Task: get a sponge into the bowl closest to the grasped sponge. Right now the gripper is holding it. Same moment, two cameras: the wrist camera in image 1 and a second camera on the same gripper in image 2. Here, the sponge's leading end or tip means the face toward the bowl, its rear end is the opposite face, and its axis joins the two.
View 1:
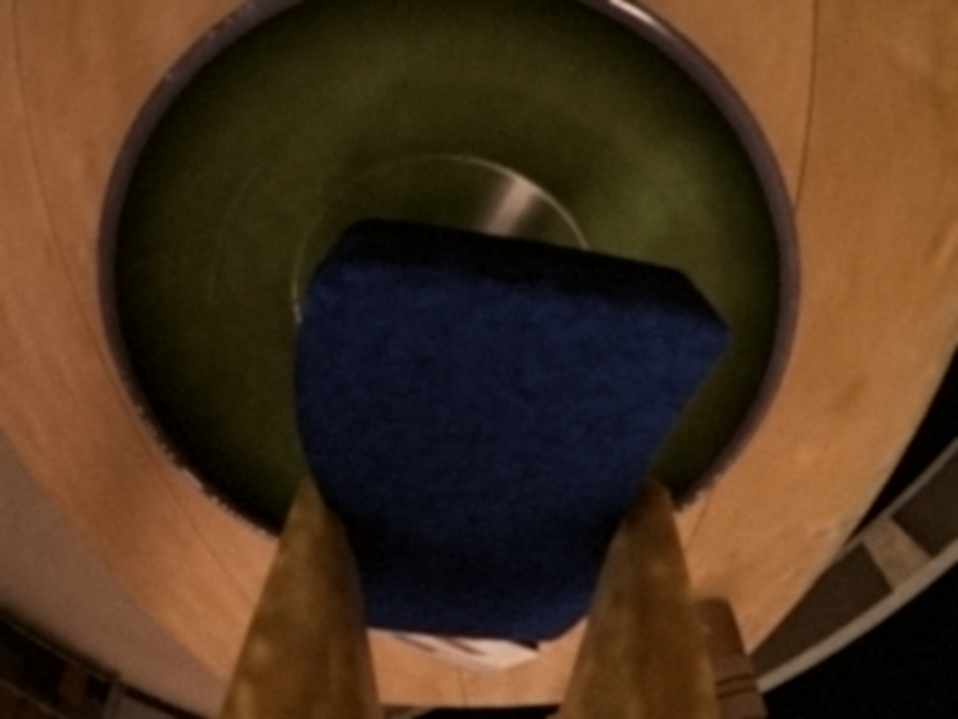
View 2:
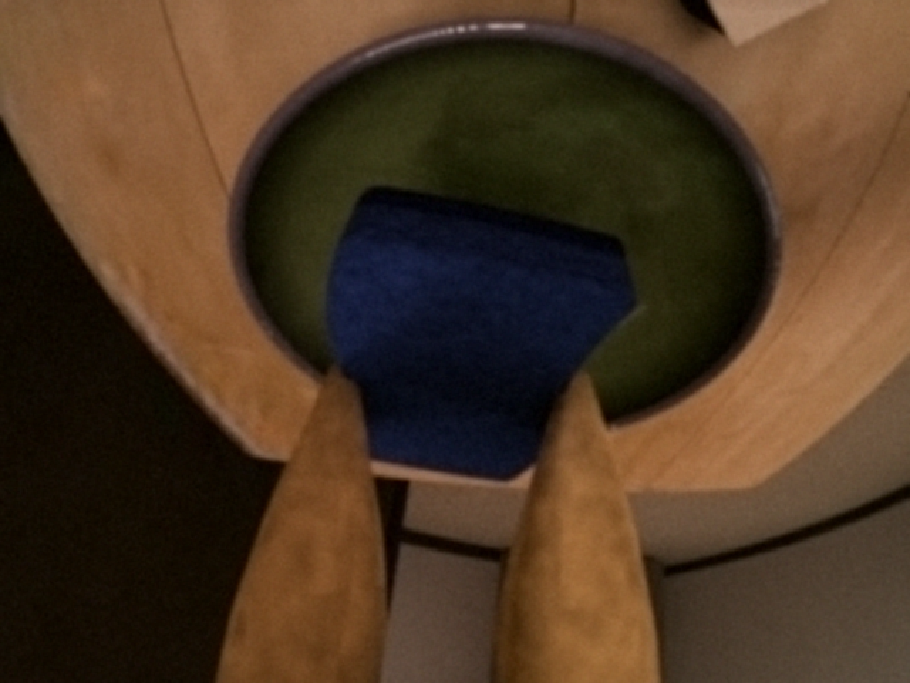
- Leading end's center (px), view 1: (481, 463)
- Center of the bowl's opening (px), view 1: (432, 388)
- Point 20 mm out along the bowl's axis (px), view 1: (426, 440)
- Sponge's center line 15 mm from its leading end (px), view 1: (481, 512)
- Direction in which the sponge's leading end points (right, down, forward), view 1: [0.00, -0.56, 0.83]
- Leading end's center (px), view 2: (461, 348)
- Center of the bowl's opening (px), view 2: (501, 322)
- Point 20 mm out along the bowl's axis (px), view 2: (498, 367)
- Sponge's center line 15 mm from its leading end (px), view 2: (456, 387)
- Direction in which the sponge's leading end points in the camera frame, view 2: [0.11, -0.78, 0.61]
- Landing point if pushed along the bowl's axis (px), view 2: (466, 304)
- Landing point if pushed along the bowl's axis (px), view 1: (481, 412)

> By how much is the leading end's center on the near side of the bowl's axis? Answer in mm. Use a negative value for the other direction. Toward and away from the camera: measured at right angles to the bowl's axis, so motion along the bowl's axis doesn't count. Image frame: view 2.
8.3

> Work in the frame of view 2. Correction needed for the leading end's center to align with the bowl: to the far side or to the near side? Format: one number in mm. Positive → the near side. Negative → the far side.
-8.3

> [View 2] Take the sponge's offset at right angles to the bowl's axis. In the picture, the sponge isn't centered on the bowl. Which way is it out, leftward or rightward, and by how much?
Leftward, 12.9 mm

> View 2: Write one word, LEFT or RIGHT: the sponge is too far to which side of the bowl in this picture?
LEFT

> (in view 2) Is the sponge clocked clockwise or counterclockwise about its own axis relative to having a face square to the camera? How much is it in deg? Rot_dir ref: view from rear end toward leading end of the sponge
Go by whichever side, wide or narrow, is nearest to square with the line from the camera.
Clockwise, 2 degrees
